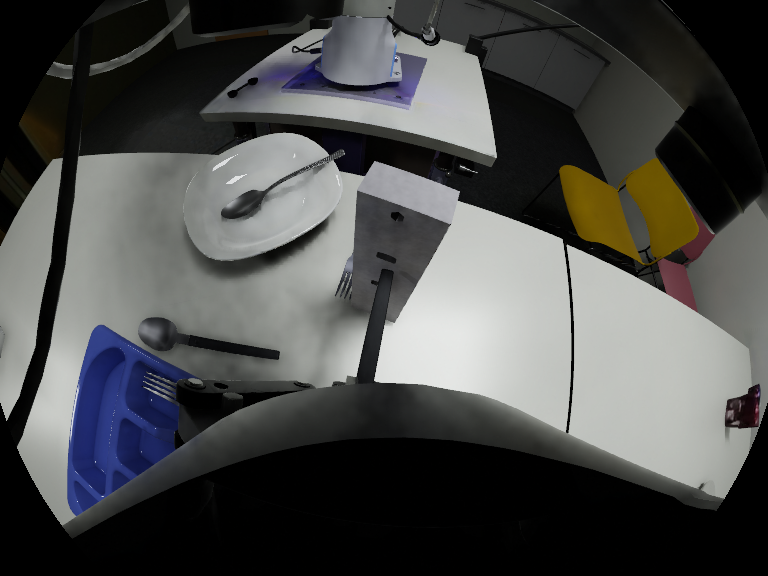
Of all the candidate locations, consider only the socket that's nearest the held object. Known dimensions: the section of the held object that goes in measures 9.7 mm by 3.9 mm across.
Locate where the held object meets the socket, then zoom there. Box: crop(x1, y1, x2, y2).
crop(360, 230, 460, 330)
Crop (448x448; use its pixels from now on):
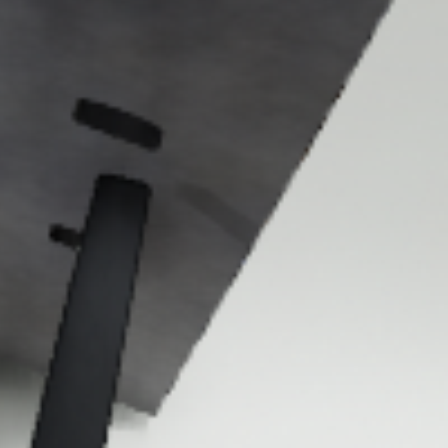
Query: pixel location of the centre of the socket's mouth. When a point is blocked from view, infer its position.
[117, 123]
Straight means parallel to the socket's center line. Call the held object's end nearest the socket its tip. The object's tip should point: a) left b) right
b
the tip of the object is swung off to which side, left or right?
left
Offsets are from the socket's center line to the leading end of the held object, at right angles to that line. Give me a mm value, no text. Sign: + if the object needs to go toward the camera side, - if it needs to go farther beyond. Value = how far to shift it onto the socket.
5
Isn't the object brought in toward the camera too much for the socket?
No
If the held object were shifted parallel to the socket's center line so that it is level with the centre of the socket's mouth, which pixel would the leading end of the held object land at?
[136, 149]
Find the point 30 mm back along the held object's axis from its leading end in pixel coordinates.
[85, 361]
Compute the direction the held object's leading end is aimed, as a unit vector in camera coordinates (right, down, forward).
[0.19, -0.90, 0.39]
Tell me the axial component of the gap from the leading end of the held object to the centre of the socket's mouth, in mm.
5 mm
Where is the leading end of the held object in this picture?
[125, 178]
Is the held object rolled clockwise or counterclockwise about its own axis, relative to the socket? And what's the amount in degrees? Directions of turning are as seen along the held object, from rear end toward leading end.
Hard to tell from this view: probably between 14° clockwise and 19° counterclockwise. I'd look again from closer, or from another side.
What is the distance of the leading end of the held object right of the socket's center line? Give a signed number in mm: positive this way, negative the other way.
4
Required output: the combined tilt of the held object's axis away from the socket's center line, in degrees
9°
